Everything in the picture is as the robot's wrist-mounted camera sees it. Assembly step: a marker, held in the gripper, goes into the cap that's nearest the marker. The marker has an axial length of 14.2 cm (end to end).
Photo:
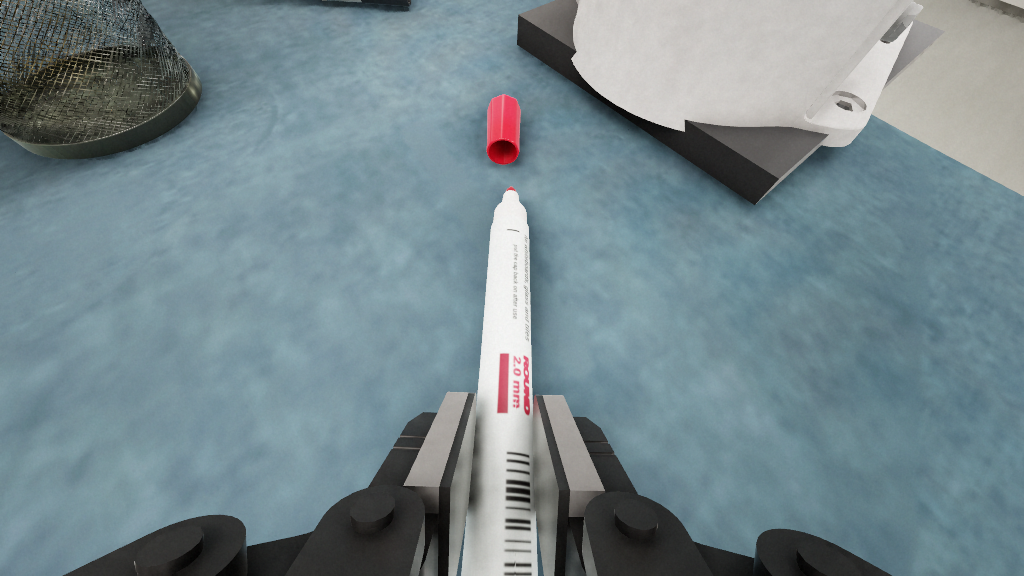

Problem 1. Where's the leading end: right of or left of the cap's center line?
right
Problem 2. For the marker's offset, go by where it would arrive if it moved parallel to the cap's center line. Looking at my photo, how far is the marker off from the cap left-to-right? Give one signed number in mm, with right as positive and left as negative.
+4.1 mm
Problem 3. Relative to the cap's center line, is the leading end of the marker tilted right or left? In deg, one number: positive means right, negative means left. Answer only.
1
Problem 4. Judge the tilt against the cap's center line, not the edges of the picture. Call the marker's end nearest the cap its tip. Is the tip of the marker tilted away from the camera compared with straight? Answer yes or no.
yes
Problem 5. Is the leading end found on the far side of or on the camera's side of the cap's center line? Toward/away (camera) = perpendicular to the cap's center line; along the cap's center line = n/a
camera's side
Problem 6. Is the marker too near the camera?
Yes
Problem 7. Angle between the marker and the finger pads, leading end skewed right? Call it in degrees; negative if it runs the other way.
0
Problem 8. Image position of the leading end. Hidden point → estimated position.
(511, 187)
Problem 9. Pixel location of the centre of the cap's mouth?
(502, 152)
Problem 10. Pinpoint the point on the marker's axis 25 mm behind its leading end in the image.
(509, 227)
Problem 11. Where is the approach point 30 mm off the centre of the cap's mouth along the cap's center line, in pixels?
(501, 200)
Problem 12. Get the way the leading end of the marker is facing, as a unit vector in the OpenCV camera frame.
[0.02, -0.79, 0.62]
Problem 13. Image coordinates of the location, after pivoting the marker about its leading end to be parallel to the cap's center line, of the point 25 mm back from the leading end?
(510, 235)
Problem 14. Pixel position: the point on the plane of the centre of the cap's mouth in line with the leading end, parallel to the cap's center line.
(511, 146)
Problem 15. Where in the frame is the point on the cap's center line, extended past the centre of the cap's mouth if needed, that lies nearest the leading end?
(501, 193)
